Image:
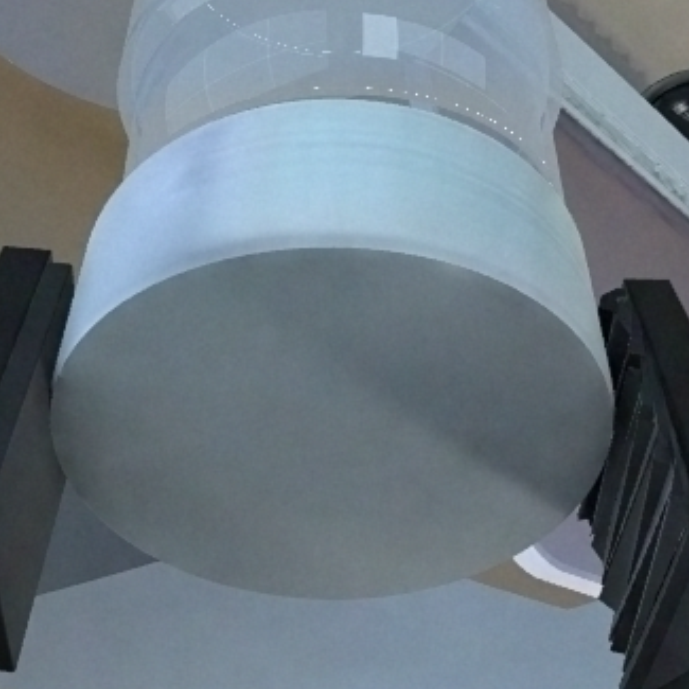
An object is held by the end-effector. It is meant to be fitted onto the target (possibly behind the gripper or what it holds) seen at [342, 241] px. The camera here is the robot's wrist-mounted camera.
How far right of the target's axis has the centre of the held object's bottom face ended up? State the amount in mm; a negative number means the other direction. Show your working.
Leading end at (335, 307), target at (342, 241)
Gap along the axis ≈ 11.5 mm
Pushed straight on, it lands at (334, 239)
Its miss has a component of 7.9 px left
Scale that way ≈ 6.99 px/mm
Offset = 7.9 / 6.99 = 1.1 mm
Answer: -1.1
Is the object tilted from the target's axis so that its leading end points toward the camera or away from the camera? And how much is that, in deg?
14° away
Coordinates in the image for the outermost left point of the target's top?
(118, 242)
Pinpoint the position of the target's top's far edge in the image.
(343, 353)
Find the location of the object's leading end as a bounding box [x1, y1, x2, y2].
[83, 98, 586, 461]
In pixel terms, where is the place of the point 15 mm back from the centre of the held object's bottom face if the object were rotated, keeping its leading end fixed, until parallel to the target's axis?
(336, 404)
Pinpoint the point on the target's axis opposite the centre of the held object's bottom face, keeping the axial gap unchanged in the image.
(343, 309)
